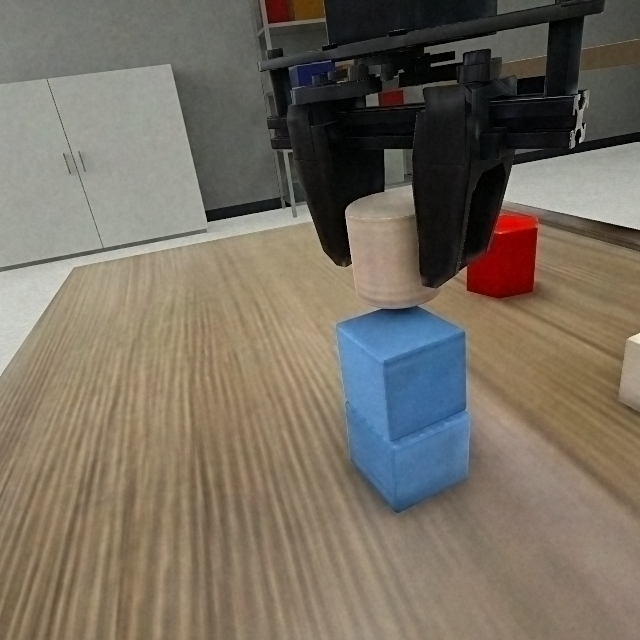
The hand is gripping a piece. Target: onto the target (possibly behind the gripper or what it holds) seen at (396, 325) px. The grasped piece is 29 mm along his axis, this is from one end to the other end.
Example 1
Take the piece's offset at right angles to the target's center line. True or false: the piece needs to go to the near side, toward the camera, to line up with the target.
True

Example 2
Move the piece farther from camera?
No

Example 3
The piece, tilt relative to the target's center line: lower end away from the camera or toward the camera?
Away

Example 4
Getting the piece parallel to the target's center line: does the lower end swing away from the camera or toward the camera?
Toward

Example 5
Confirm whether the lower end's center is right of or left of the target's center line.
Right
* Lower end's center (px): (399, 289)
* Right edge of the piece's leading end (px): (443, 284)
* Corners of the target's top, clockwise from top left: (332, 322), (407, 298), (467, 328), (382, 360)
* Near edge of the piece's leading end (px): (400, 309)
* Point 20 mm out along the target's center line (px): (392, 262)
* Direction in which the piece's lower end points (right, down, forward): [0.16, 0.86, 0.48]
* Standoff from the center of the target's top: 4 mm
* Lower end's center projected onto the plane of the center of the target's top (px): (399, 299)
